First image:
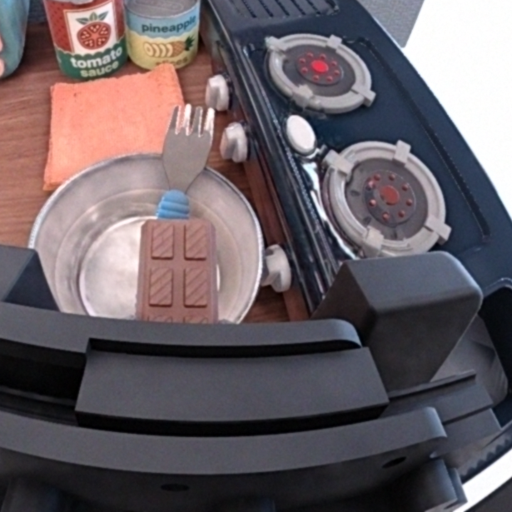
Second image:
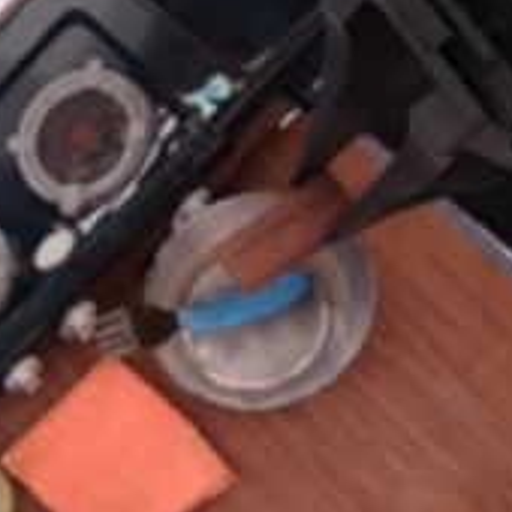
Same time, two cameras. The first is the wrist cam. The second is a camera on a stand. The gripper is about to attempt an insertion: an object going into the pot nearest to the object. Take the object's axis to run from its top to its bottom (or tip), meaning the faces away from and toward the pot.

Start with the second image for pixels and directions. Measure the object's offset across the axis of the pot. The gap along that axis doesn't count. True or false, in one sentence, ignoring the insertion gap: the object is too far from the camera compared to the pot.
True, it is too far from the camera.
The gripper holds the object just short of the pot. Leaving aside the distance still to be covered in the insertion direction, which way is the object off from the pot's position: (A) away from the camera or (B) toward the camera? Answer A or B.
A
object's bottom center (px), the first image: (177, 294)
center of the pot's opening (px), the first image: (143, 247)
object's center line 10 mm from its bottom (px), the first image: (178, 288)
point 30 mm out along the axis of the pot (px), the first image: (139, 219)
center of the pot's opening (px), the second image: (254, 299)
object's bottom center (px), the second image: (284, 235)
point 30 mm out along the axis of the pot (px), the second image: (254, 284)
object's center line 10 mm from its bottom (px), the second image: (285, 228)
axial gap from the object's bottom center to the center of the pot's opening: 13 mm
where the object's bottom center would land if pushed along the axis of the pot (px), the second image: (283, 244)
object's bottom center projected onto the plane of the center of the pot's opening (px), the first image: (177, 302)
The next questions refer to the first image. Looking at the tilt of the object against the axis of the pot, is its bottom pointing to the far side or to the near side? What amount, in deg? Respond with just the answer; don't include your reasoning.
far side, 1°
